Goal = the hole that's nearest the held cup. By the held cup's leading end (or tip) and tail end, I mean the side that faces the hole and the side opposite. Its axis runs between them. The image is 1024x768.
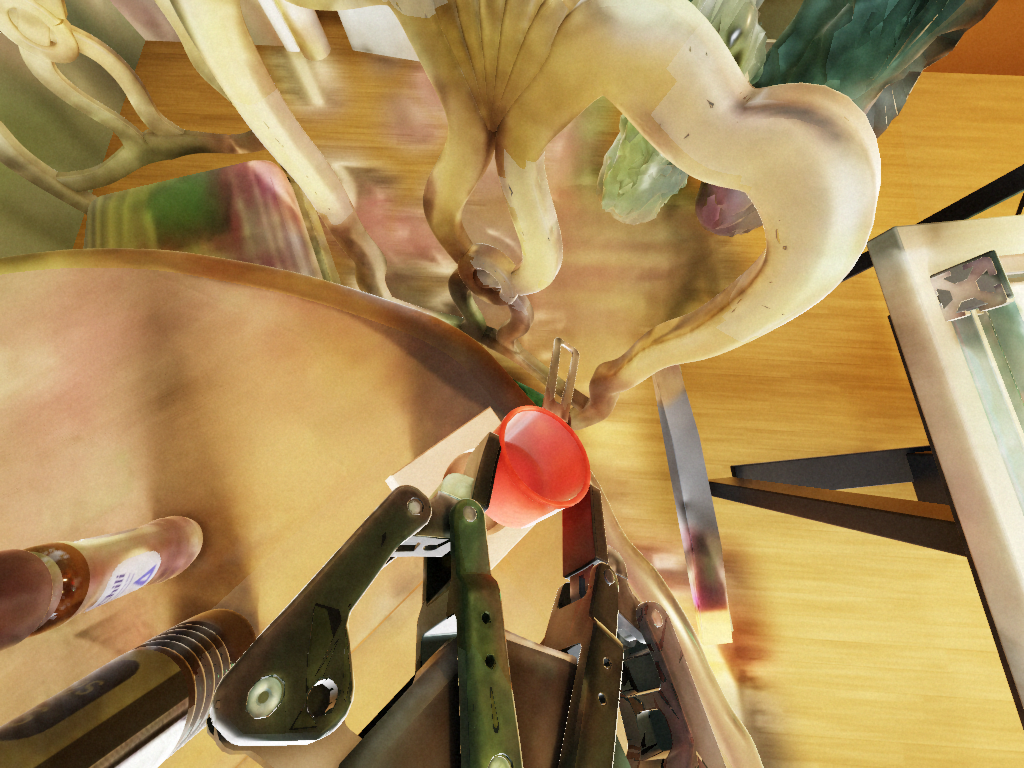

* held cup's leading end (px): (509,481)
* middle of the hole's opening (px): (482,490)
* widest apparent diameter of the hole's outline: 88 px
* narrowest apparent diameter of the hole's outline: 80 px
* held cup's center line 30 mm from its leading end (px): (541,456)
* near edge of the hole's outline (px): (440,497)
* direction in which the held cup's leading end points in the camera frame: [-0.51, 0.58, 0.64]
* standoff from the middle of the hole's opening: 29.6 mm
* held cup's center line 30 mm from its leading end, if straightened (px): (535,476)
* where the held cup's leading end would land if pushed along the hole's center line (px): (490,484)
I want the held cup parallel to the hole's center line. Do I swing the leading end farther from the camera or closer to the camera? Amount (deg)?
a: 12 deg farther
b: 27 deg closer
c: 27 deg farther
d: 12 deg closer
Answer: a
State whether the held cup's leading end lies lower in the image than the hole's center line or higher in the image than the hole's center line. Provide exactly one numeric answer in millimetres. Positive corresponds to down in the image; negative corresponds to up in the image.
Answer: -2.2
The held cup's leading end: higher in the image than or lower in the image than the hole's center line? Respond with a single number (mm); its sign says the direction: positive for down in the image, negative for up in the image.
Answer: -2.2
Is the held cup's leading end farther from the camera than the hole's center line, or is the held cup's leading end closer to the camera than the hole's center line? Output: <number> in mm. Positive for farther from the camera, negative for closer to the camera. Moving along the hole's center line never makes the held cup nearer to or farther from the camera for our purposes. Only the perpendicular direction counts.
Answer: 5.5
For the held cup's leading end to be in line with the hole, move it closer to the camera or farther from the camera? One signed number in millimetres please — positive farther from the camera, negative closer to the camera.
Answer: -5.5
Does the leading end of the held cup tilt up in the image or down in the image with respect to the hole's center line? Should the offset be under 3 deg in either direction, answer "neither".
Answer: down
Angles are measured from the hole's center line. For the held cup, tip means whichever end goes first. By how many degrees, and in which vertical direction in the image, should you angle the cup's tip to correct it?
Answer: 17° up
